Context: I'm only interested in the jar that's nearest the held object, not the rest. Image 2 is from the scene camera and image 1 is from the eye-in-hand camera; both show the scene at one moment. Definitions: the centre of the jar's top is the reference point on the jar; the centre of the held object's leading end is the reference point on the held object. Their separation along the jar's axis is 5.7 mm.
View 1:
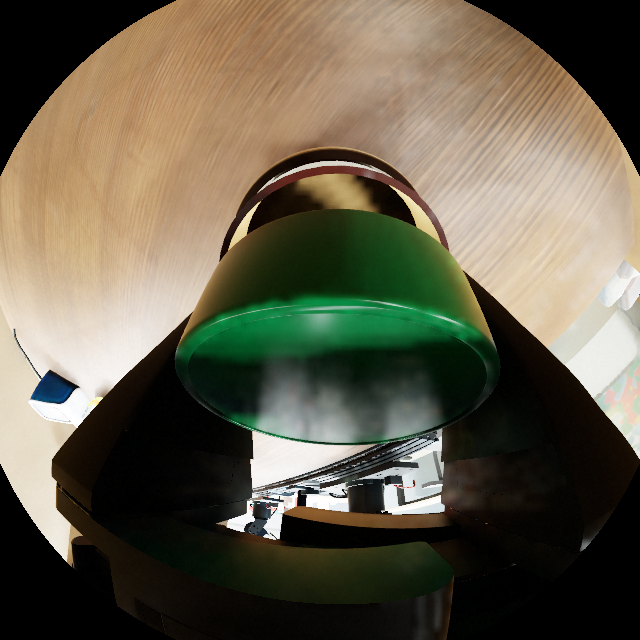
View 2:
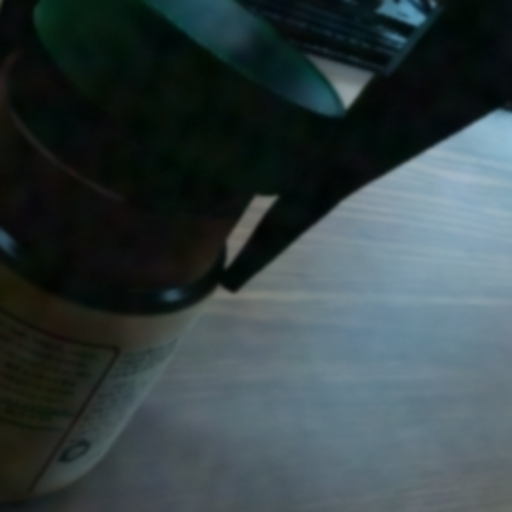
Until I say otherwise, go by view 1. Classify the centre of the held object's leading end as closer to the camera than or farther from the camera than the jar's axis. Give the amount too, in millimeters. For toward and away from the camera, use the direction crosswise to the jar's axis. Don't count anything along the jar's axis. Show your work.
View 1: leading end at (338, 337), jar at (337, 291)
View 2: leading end at (169, 91), jar at (135, 122)
Let g be the gap along the axis, d the offset away from view 1's camera, and s the offset to the right in view 1
s ≈ -0.7 mm
In view 1 it looks 11.6 mm out along the axis: 0.56 g + 0.83 d + 0.01 s = 11.6
In view 2 it looks 9.5 mm out along the axis: 0.89 g + 0.45 d + 0.12 s = 9.5
Solving: g = 5.6 mm, d = 10.2 mm
So: farther, 10.2 mm
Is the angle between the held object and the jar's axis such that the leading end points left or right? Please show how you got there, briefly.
Leading end at (338, 337)
20 mm back along its center line: (335, 413)
If it were straight, that would be at (343, 407)
The difference has a component of 8.5 px left
At about 4.93 px/mm, that's 8.5 / 4.93 = 1.7 mm
Its rear end leans asin(1.7 / 20) = 5° that way, so its leading end points right
So: right
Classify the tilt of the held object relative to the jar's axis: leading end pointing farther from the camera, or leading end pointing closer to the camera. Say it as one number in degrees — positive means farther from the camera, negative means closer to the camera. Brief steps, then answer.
If it were straight, the held object would be seen about 45° from end-on
It's seen about 53° from end-on
Its rear end leans 53 - 45 = 8° farther from the camera, so its leading end points closer to the camera
So: -8
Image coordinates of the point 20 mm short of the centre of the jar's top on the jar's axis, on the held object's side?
(343, 352)
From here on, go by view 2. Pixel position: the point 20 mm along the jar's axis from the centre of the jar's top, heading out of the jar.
(178, 44)
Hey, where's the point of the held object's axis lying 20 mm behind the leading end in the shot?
(222, 19)
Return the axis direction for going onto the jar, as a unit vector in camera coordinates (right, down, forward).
[-0.48, 0.81, 0.34]
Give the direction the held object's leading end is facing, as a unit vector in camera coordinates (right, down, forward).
[-0.59, 0.78, 0.22]
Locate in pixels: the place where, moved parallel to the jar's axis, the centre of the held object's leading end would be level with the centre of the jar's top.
(158, 111)
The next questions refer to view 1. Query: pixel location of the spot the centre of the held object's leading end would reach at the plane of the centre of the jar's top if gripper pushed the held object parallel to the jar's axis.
(337, 322)
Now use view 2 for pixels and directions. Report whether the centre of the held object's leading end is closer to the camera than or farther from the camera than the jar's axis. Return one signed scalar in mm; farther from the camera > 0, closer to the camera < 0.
9.6
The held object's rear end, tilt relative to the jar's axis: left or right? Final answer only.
right
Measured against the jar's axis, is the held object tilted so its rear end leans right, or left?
right
